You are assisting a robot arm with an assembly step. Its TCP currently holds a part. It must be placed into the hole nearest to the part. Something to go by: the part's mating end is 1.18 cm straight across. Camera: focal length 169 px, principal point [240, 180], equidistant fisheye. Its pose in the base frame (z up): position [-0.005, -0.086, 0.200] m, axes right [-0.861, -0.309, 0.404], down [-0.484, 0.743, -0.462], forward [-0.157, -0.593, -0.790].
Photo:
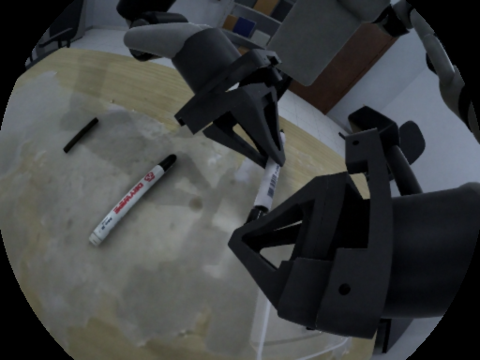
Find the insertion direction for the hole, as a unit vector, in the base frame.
[0.00, -1.00, 0.00]

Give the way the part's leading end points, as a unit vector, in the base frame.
[-0.02, -1.00, 0.06]

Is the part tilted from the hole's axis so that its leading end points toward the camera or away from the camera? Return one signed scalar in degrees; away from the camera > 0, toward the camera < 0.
-3

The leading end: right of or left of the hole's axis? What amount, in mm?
left, 3 mm
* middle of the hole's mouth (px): [261, 209]
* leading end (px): [257, 211]
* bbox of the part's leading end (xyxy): [250, 208, 264, 215]
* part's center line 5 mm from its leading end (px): [255, 217]
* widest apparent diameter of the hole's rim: 15 px
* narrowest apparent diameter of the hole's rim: 7 px
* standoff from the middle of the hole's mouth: 3 mm
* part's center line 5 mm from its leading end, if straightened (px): [255, 217]
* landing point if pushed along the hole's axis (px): [258, 208]
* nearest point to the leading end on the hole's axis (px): [260, 212]
